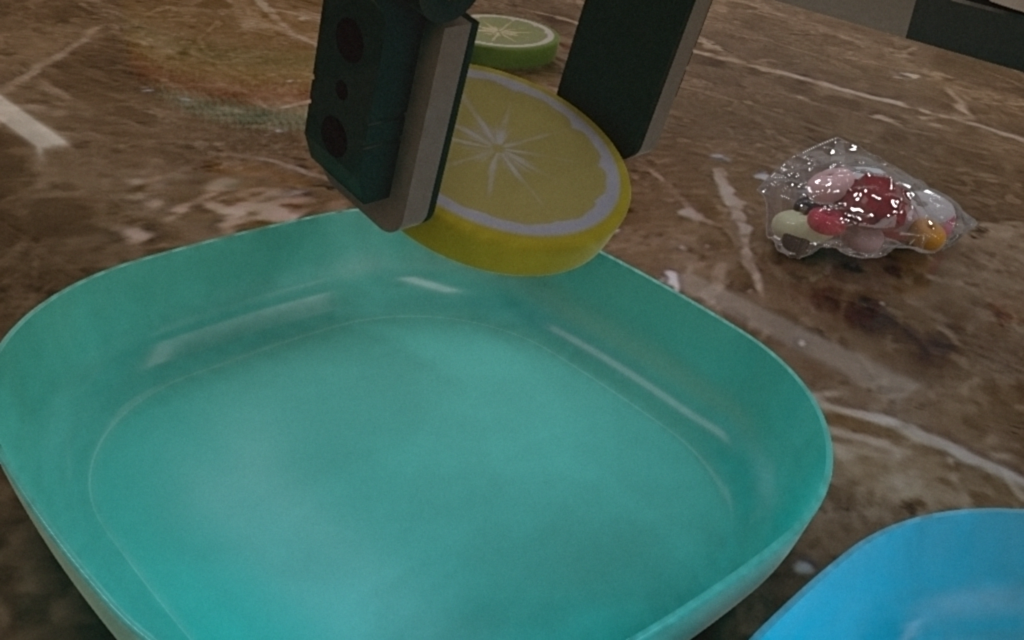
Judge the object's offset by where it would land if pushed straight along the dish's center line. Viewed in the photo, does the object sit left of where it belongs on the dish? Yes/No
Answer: No
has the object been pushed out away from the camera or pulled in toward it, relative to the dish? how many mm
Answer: pushed out away from the camera, 25.2 mm
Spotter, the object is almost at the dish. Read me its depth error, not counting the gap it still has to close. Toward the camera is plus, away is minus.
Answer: -25.2 mm
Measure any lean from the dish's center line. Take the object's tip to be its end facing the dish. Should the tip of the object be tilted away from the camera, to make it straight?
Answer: No
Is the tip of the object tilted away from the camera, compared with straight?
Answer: Yes
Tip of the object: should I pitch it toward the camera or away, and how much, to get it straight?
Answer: Toward, 14°
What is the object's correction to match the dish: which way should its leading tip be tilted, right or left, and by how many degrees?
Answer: Right, 13 degrees
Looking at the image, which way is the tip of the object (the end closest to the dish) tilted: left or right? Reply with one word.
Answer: left
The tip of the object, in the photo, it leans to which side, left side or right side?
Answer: left
